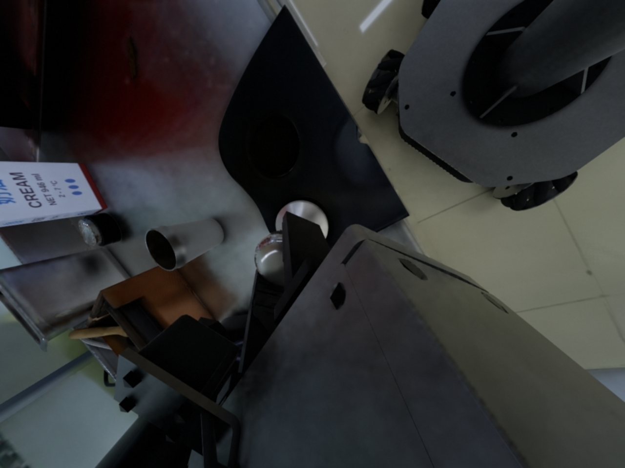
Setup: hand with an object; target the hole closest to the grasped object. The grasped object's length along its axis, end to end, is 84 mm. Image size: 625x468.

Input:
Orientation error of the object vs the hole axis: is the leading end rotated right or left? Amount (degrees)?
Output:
14° left

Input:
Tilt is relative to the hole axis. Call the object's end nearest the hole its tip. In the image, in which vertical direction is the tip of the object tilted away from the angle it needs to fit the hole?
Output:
Up

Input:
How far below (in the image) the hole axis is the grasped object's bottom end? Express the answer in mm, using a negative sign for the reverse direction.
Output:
-0.4

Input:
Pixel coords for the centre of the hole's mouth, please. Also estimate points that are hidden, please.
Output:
(305, 224)

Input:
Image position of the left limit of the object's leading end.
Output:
(277, 225)

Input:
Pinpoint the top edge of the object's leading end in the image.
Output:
(301, 200)

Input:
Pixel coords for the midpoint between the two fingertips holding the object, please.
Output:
(286, 249)

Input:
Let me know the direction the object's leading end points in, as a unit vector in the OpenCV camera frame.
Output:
[0.14, -0.37, 0.92]

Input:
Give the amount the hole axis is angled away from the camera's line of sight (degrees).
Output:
29

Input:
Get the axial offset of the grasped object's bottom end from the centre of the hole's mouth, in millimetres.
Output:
9.0

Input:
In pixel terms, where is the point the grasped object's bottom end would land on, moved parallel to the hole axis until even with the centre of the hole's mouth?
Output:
(305, 223)
